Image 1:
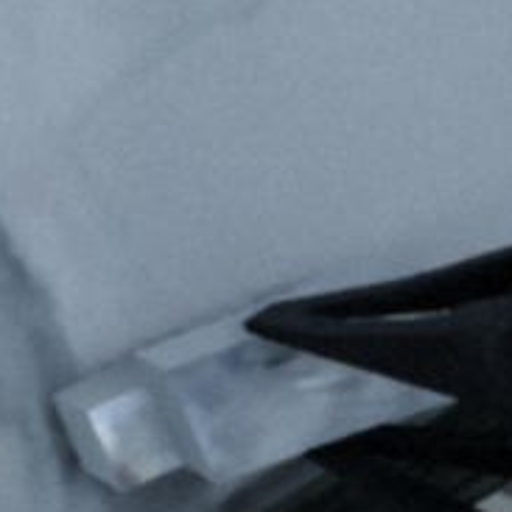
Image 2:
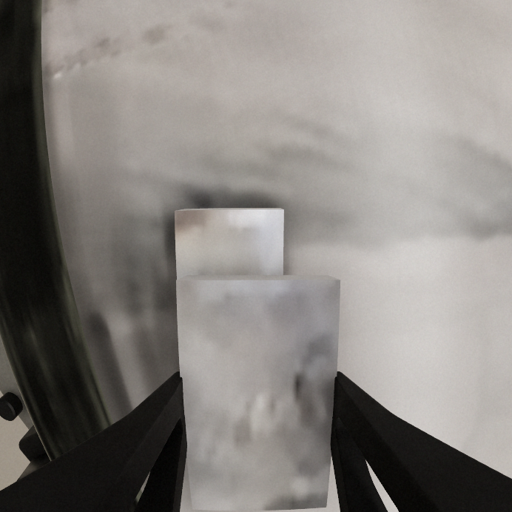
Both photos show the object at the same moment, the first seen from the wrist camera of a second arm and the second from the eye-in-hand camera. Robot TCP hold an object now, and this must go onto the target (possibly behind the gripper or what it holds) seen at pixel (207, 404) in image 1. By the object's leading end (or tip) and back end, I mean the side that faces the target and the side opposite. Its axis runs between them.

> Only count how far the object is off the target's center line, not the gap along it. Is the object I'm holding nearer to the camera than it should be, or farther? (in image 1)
It's farther than it should be.

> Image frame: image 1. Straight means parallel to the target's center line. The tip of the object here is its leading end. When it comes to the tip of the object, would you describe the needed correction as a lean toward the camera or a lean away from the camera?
Toward

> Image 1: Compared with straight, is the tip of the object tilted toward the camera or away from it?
The tip is tilted 5° away from the camera.

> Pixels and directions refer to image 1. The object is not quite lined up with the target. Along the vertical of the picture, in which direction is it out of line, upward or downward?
Upward

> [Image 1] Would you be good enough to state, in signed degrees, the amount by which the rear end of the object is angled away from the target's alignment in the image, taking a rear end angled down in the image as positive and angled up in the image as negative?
+5°

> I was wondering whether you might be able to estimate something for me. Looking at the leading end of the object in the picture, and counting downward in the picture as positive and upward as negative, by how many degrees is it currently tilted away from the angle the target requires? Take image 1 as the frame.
-5°

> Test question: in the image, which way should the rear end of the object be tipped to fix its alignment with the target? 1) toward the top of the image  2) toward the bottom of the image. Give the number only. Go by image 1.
1
